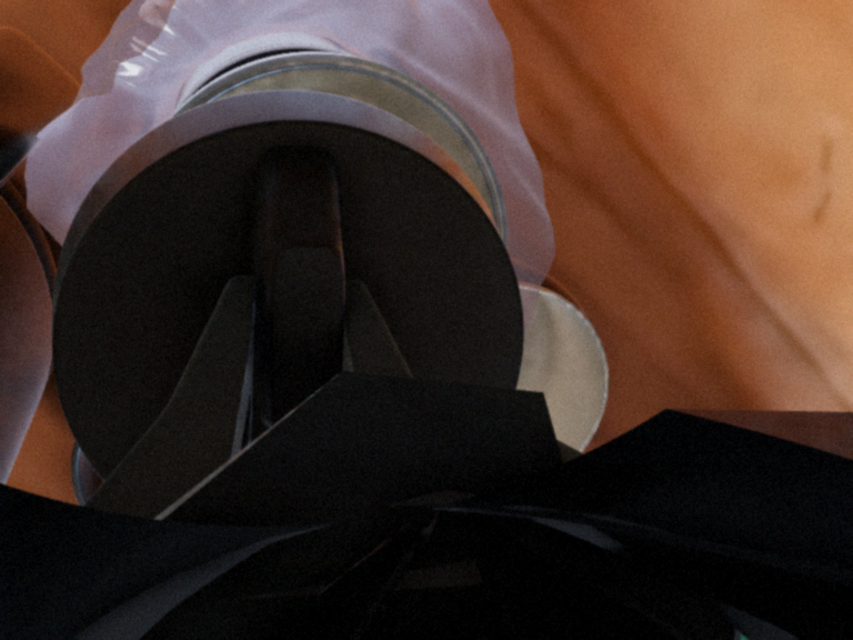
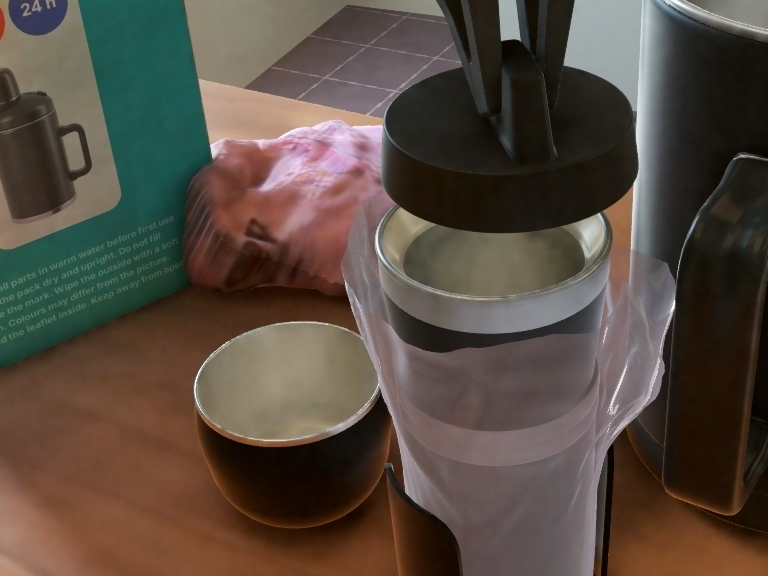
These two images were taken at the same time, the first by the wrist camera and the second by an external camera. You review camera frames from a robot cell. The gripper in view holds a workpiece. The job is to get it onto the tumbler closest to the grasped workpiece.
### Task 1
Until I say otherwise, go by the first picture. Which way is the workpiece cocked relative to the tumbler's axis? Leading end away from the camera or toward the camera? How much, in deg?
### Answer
0°
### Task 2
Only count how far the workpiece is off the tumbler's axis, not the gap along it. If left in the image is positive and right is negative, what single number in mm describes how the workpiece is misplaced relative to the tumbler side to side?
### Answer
+8.1 mm
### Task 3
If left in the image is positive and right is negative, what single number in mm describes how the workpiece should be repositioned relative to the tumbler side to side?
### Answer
-8.1 mm
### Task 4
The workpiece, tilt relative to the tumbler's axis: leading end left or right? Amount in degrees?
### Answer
0°
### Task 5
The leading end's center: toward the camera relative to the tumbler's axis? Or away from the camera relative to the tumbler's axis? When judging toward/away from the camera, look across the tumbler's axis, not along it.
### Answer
away
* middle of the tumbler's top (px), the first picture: (322, 252)
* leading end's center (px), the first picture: (291, 318)
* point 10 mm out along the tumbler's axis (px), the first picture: (327, 268)
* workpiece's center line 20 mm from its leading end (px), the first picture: (300, 364)
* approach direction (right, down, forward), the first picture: [-0.19, -0.33, 0.93]
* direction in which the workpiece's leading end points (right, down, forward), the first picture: [-0.19, -0.34, 0.92]
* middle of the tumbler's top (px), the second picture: (492, 231)
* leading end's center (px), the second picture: (508, 166)
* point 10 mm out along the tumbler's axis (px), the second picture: (491, 202)
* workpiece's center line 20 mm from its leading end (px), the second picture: (506, 103)
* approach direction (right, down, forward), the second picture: [0.07, 0.82, 0.57]
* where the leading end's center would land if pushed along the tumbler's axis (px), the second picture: (509, 216)
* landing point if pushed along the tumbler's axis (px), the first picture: (284, 287)
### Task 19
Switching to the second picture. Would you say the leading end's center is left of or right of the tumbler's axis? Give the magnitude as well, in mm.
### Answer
5.0 mm right
